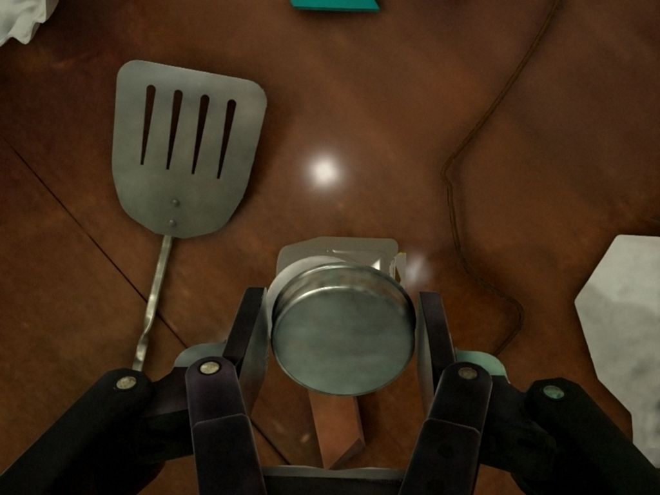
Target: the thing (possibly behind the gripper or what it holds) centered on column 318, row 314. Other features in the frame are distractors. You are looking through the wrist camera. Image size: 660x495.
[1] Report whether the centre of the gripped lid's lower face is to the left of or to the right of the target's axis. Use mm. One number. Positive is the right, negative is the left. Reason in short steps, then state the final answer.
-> Leading end at (343, 321), target at (318, 314)
Gap along the axis ≈ 15.2 mm
Pushed straight on, it lands at (350, 312)
Its miss has a component of 31.4 px to the right
Scale that way ≈ 2.94 px/mm
Offset = 31.4 / 2.94 = 10.7 mm
Answer: 10.7
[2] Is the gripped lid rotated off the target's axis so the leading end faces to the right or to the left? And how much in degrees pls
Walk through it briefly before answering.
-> Leading end at (343, 321)
10 mm back along its center line: (342, 342)
If it were straight, that would be at (338, 327)
The difference has a component of 3.7 px to the right
At about 3.36 px/mm, that's 3.7 / 3.36 = 1.1 mm
Its rear end leans asin(1.1 / 10) = 6° that way, so its leading end points to the left
Answer: Left, 6 degrees
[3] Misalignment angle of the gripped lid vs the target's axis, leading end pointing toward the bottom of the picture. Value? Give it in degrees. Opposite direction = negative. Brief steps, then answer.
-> Leading end at (343, 321)
10 mm back along its center line: (342, 342)
If it were straight, that would be at (338, 327)
The difference has a component of 15.4 px toward the bottom of the picture
At about 3.35 px/mm, that's 15.4 / 3.35 = 4.6 mm
Its rear end leans asin(4.6 / 10) = 27° that way, so its leading end points toward the top of the picture
Answer: -27
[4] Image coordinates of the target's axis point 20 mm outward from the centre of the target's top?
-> (306, 325)
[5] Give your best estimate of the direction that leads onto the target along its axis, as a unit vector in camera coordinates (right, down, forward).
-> [0.17, -0.07, 0.98]
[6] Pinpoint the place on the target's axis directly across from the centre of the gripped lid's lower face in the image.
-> (309, 322)
